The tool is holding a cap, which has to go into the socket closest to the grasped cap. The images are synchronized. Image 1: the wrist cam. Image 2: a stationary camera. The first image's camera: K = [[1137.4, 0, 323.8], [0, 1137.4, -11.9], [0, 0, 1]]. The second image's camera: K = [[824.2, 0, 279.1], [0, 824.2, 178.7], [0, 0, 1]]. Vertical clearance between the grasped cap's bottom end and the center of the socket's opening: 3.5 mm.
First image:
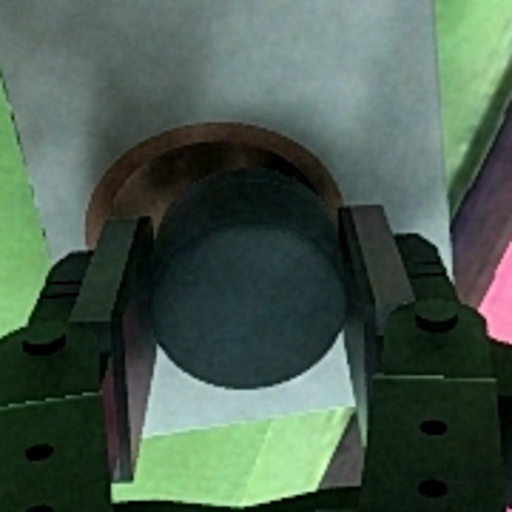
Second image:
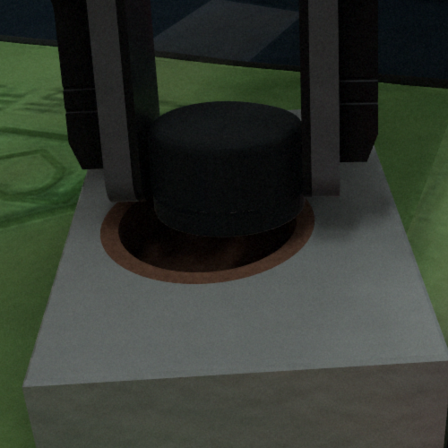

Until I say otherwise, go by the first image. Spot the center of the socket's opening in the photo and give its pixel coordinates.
(216, 231)

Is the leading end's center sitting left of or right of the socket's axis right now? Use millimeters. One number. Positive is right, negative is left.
5

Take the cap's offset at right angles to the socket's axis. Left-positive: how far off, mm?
-5 mm

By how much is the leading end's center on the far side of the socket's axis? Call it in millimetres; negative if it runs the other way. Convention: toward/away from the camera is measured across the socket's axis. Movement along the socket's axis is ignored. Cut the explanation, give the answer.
1

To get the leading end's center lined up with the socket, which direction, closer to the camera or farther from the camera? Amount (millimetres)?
1 mm closer

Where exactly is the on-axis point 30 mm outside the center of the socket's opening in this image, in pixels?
(218, 368)

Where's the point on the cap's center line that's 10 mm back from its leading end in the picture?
(248, 282)

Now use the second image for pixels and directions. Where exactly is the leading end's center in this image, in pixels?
(230, 206)

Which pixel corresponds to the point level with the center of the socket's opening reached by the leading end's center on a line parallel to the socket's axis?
(231, 222)

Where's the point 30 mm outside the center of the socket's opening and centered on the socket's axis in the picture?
(196, 79)

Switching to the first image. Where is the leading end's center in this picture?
(246, 246)

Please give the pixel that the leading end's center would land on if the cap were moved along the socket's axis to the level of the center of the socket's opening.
(245, 232)

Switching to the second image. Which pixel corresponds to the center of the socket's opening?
(208, 220)

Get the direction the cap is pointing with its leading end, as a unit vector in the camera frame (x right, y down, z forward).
[0.02, 0.93, 0.38]

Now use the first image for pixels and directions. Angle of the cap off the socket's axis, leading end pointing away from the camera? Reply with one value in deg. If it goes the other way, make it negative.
7

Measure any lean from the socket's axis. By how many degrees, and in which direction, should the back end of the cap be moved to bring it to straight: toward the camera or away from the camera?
7°, away from the camera

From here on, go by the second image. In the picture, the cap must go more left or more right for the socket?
More left

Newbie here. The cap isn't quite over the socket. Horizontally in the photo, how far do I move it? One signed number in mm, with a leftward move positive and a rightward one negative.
+5 mm
